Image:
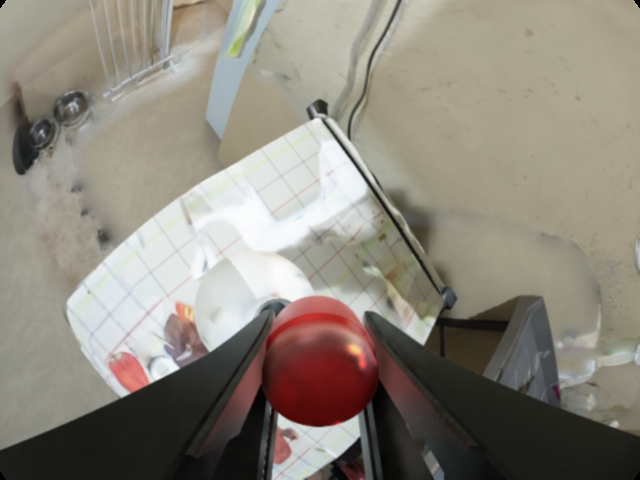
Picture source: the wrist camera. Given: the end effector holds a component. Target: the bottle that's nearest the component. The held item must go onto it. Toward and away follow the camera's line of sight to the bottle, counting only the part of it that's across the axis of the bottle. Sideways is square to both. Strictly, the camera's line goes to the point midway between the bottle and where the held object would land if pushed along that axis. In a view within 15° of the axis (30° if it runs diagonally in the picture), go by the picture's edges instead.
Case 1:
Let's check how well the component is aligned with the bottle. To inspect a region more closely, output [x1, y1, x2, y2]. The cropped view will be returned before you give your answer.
[200, 240, 440, 480]
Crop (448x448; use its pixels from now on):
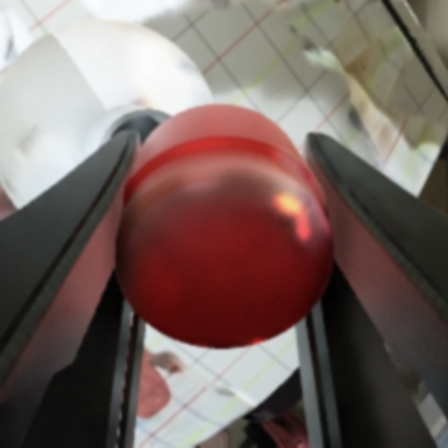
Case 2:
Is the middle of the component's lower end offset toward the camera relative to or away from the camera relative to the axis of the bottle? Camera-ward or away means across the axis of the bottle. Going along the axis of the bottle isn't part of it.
away
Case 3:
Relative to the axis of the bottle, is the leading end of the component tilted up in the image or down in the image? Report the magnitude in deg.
up, 18°
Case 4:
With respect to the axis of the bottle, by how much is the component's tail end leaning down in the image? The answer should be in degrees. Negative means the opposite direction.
18
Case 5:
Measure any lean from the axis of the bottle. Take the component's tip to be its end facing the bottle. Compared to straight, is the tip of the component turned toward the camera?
No
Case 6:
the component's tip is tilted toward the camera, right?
no
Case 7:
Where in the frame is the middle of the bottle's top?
[147, 158]
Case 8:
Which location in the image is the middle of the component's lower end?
[218, 183]
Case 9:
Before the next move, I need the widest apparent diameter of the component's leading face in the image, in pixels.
167 px
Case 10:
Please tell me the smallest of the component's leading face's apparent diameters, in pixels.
153 px
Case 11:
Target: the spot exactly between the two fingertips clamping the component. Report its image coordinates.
[218, 167]
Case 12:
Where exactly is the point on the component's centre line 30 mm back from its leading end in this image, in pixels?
[226, 273]
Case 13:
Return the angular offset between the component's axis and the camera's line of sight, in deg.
20°
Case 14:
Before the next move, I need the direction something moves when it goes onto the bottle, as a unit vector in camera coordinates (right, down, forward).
[-0.42, 0.14, 0.90]
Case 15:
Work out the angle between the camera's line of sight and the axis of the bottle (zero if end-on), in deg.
19°
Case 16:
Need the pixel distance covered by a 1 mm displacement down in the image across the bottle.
4.5
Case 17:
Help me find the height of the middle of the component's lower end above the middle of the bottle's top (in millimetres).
31.2 mm
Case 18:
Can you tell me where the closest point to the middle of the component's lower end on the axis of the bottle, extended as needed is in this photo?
[201, 186]
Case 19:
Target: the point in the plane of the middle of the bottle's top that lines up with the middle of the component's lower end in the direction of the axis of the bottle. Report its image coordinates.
[160, 156]
